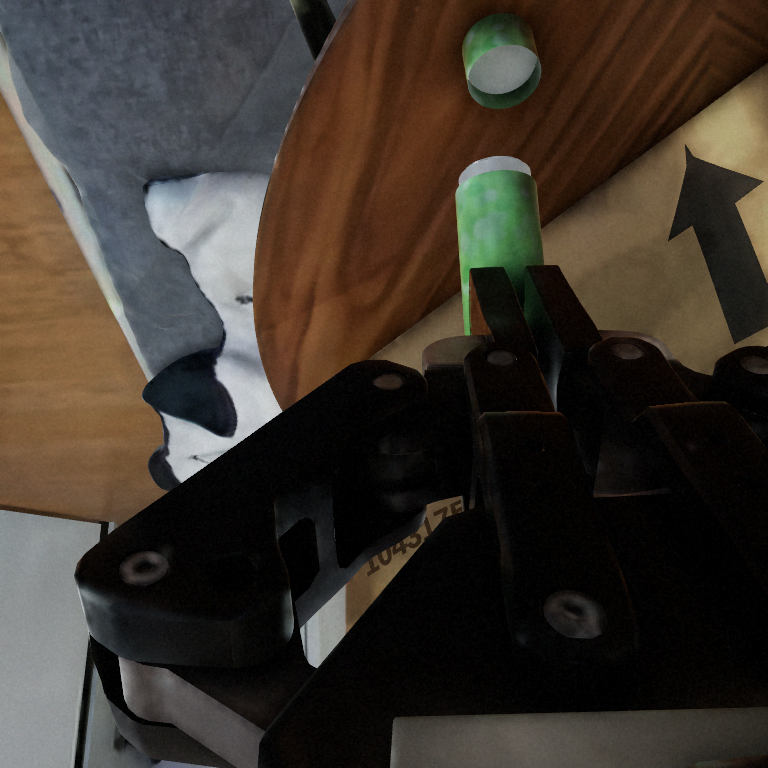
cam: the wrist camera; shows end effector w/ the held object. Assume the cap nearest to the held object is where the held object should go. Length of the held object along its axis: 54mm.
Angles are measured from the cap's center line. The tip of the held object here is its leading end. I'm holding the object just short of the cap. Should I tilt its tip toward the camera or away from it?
Away from the camera.
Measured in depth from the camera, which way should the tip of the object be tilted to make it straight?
Away from the camera
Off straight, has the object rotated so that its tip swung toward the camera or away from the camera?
Toward the camera
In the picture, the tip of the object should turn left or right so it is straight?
left
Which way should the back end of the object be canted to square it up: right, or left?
It should be canted right.
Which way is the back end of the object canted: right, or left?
It's canted left.
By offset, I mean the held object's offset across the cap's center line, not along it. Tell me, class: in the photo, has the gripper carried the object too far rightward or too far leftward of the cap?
It has carried it too far leftward.
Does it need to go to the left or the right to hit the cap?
right
